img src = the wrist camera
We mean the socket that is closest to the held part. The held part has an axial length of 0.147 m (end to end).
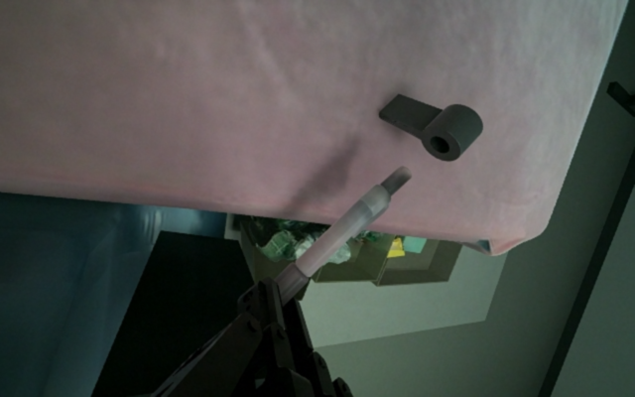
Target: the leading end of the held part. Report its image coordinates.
(406,170)
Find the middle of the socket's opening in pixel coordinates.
(439,144)
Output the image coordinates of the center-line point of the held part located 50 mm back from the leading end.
(351,223)
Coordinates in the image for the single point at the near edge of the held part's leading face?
(408,168)
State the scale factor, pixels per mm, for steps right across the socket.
1.5
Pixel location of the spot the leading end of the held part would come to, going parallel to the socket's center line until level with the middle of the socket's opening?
(437,138)
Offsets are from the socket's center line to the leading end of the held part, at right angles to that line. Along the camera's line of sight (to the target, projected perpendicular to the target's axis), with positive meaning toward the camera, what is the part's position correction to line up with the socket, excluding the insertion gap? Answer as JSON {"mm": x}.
{"mm": -4}
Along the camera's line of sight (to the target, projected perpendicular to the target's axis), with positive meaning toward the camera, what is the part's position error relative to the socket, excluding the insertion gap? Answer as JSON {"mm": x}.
{"mm": 4}
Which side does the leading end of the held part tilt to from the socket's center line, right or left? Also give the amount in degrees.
Right, 2°
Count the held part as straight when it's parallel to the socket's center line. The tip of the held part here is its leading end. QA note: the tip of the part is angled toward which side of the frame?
Right
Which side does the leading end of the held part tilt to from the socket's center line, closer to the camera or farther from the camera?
Closer
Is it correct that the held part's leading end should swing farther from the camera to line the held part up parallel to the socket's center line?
Yes
